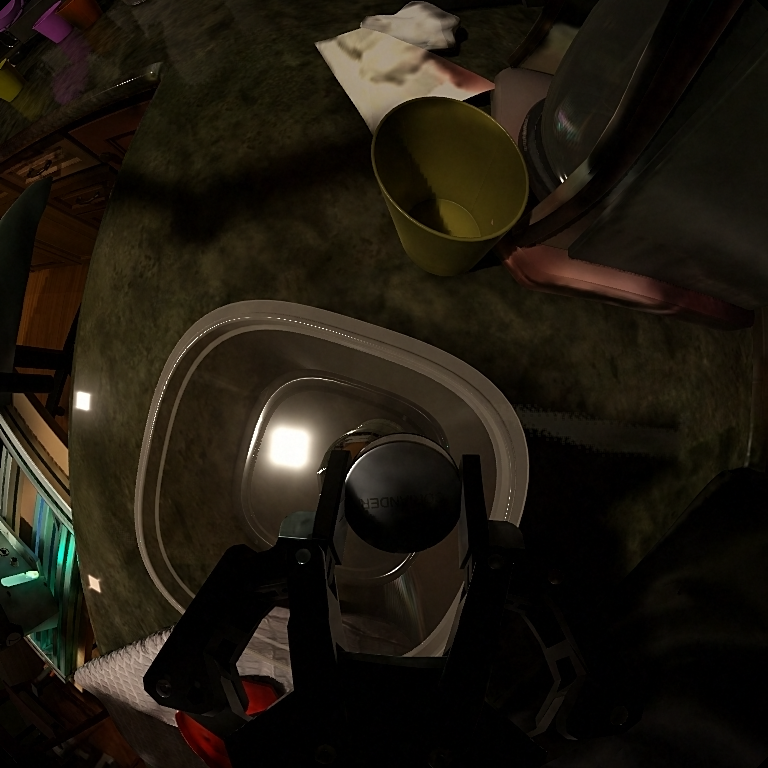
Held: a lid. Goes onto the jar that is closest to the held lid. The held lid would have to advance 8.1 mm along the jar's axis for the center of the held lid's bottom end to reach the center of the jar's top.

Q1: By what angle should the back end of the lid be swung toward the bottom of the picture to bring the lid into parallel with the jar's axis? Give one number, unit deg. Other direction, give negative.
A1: -3
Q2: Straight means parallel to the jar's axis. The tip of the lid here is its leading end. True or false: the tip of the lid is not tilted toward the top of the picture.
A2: False
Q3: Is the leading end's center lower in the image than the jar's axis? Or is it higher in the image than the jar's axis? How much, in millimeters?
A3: 0 mm
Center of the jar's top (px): [360, 482]
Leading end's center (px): [403, 488]
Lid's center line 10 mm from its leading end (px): [402, 496]
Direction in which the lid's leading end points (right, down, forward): [0.09, -0.03, 1.00]
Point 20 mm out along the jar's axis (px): [352, 495]
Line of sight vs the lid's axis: 18 degrees
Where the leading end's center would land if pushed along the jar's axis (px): [403, 483]
